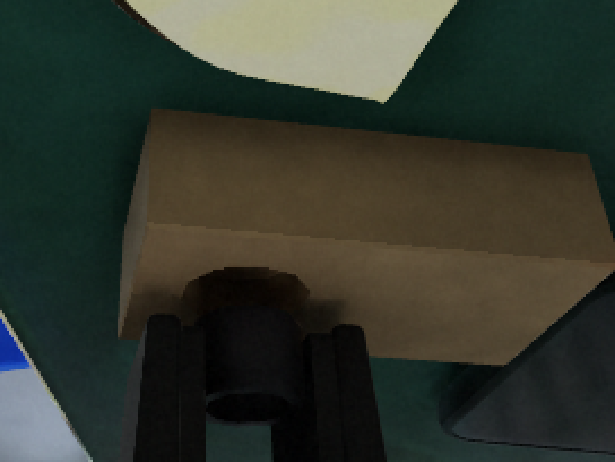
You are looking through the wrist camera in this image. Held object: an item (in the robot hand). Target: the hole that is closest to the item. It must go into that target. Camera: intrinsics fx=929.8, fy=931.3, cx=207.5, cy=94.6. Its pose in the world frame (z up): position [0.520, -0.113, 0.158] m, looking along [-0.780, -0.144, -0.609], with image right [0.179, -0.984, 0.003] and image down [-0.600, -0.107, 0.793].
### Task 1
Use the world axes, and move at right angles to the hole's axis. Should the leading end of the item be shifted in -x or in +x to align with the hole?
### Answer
+x
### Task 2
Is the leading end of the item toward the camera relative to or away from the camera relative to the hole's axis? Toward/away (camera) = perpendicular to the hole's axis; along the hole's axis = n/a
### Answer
Away
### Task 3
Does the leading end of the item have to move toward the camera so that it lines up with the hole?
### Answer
Yes
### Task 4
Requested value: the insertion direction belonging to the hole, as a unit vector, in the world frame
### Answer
[0.00, 0.00, -1.00]
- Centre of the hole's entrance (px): (245, 295)
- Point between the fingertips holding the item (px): (239, 357)
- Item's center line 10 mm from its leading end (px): (248, 402)
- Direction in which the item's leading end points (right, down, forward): [-0.02, -0.79, 0.61]
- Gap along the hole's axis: 3 mm
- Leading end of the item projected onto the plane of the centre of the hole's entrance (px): (244, 308)
